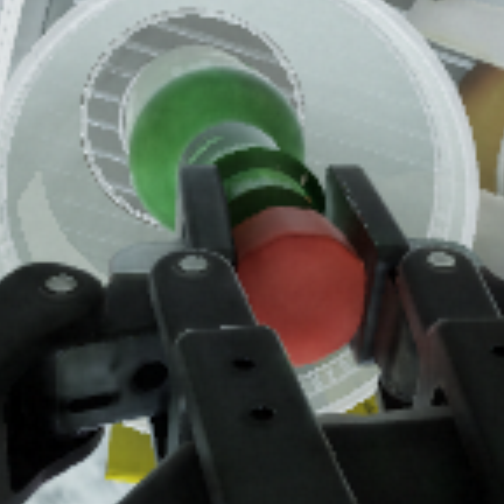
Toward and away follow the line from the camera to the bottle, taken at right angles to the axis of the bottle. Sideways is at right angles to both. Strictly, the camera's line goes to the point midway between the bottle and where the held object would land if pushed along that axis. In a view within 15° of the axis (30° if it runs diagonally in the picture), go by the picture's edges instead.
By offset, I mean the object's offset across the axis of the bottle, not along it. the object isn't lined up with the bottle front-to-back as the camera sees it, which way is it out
back, away from the camera
